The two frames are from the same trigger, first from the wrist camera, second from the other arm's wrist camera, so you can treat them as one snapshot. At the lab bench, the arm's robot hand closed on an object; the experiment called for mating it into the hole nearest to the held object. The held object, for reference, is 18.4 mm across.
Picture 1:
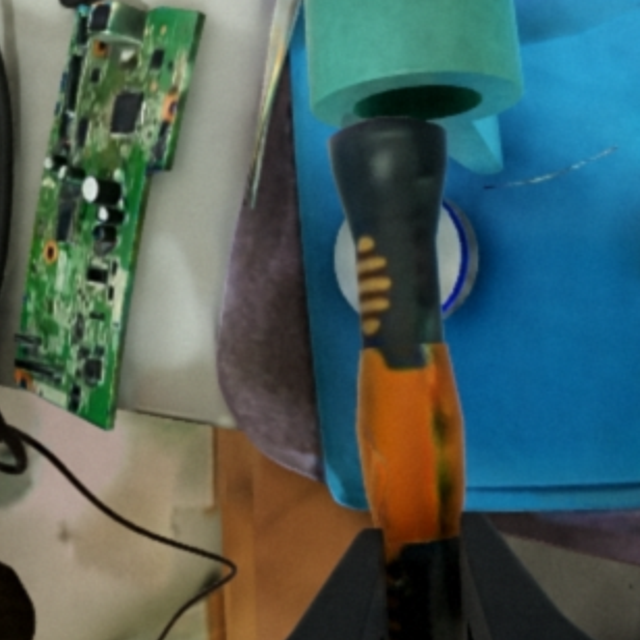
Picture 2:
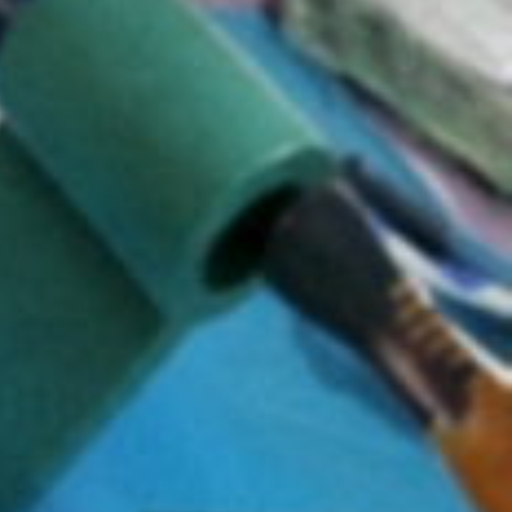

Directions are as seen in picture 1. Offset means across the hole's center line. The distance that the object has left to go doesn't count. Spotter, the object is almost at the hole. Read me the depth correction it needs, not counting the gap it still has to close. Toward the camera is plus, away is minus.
-5.5 mm

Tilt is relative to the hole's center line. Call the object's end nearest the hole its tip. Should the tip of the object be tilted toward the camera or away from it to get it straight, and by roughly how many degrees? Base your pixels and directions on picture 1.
Toward the camera, 4.5°

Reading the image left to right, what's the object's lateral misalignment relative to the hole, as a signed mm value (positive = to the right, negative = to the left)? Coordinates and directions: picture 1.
-5.0 mm
